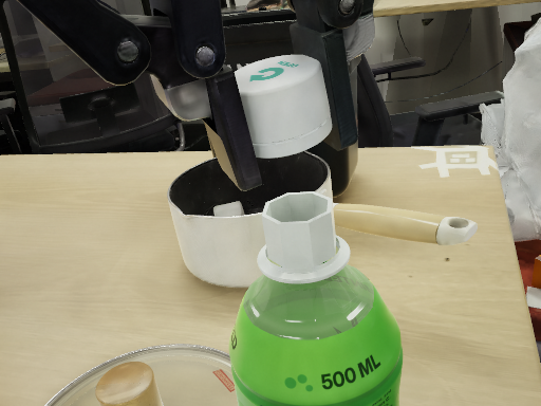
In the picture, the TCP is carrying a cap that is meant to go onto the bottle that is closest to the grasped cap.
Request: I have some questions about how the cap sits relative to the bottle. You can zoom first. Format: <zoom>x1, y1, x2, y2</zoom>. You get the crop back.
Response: <zoom>180, 10, 440, 270</zoom>
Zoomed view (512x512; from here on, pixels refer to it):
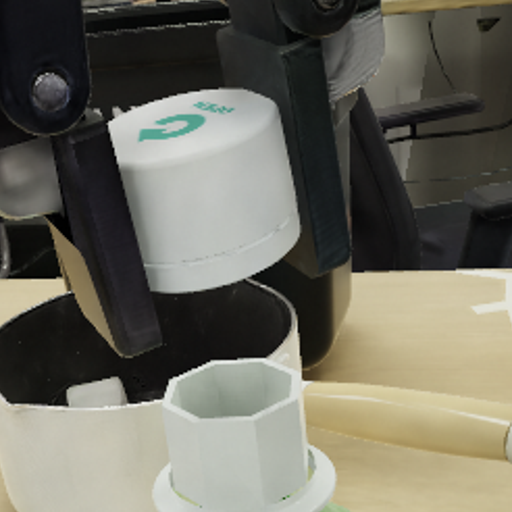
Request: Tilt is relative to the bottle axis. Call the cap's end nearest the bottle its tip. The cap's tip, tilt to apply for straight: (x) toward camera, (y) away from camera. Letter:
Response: x
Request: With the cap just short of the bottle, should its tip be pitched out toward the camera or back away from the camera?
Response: Out toward the camera
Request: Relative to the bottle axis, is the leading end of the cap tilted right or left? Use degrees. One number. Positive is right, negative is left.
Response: +5
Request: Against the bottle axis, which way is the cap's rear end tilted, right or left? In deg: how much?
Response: 5 deg left
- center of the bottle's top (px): x=231, y=388
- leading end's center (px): x=208, y=247
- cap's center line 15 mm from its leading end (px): x=187, y=158
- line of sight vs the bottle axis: 63 deg
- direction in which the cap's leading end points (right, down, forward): [0.22, 0.83, 0.52]
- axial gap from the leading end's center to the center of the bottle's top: 25 mm
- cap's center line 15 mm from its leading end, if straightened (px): x=196, y=154
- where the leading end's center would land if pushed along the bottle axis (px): x=225, y=389
